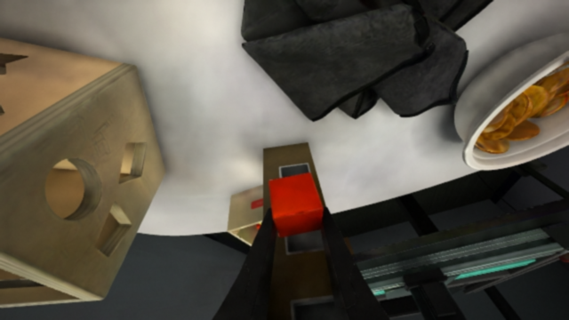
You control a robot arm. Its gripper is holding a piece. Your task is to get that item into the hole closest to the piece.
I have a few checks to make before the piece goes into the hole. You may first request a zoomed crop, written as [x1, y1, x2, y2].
[240, 180, 340, 280]
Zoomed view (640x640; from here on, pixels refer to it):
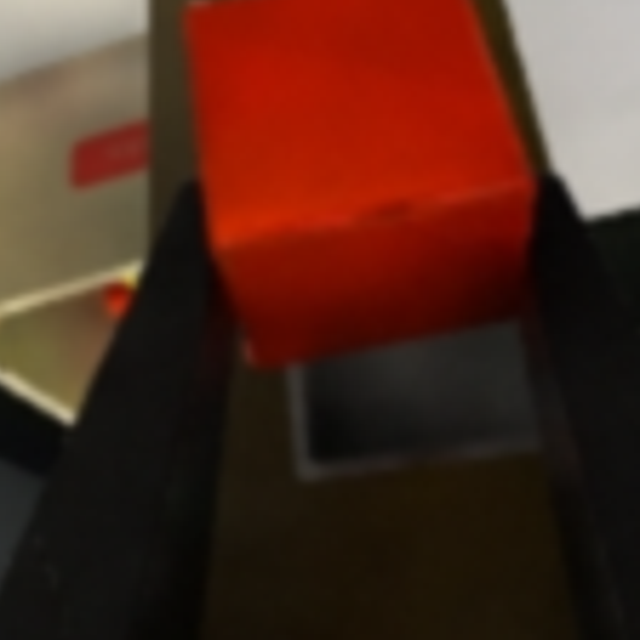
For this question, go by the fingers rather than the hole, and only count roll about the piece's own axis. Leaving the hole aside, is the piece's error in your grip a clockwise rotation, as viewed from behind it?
No
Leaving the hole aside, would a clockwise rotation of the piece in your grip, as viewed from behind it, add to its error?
No
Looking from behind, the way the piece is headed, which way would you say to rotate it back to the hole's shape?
Clockwise.
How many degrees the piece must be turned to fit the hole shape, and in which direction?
4° clockwise
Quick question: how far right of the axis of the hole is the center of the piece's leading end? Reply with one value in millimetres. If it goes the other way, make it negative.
-5.2
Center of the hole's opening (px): (415, 329)
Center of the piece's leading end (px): (362, 226)
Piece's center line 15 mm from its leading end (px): (353, 158)
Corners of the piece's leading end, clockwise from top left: (220, 145), (456, 99), (526, 320), (251, 375)
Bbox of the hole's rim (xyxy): [289, 211, 560, 464]
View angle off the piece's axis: 28°
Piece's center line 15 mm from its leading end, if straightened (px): (353, 158)
